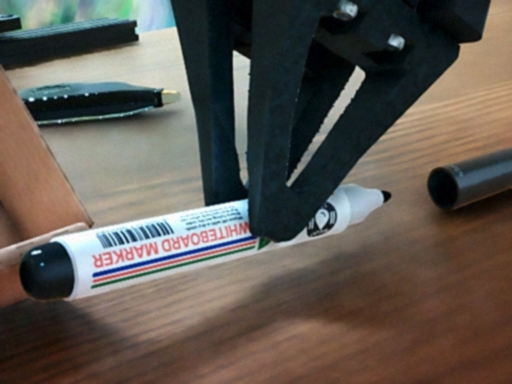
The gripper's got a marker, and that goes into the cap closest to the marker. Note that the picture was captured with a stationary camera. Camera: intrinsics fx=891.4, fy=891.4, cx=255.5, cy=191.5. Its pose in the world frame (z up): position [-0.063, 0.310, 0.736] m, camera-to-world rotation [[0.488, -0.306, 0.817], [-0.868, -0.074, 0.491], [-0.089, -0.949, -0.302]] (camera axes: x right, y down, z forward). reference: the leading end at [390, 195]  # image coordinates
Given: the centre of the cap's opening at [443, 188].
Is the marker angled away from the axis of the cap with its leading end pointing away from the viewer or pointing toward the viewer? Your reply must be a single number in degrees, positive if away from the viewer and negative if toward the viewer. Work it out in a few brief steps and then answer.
Leading end at [390, 195]
50 mm back along its center line: [278, 220]
If it were straight, that would be at [266, 234]
The difference has a component of 14.4 px toward the viewer
At about 1.72 px/mm, that's 14.4 / 1.72 = 8.4 mm
Its back end leans asin(8.4 / 50) = 10° that way, so its leading end points away from the viewer
Answer: 10
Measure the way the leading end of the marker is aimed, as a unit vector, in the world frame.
[0.94, -0.33, -0.12]
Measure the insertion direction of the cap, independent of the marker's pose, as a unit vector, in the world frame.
[0.89, -0.45, 0.00]
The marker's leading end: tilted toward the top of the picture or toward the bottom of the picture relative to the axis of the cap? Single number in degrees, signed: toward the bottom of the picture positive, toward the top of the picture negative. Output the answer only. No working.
3
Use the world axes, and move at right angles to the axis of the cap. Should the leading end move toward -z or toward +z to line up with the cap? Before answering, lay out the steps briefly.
Move toward the bottom of the picture ≈ 3.5 mm, along [-0.19, -0.37, -0.91]
Move away from the viewer ≈ -1.3 mm, along [0.41, 0.81, -0.41]
z: 3.5 × -0.91 + -1.3 × -0.41 = -2.7 mm
Answer: -z
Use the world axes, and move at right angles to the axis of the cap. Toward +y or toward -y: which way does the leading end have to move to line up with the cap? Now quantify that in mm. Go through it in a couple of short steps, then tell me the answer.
Move toward the bottom of the picture ≈ 3.5 mm, along [-0.19, -0.37, -0.91]
Move away from the viewer ≈ -1.3 mm, along [0.41, 0.81, -0.41]
y: 3.5 × -0.37 + -1.3 × 0.81 = -2.3 mm
Answer: 2.3 mm -y
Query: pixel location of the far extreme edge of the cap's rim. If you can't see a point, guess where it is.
[430, 192]
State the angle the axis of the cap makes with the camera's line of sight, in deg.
48
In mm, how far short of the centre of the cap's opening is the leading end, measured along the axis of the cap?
21.7 mm
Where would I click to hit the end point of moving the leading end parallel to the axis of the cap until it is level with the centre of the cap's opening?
[437, 179]
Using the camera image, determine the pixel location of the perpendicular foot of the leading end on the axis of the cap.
[395, 204]
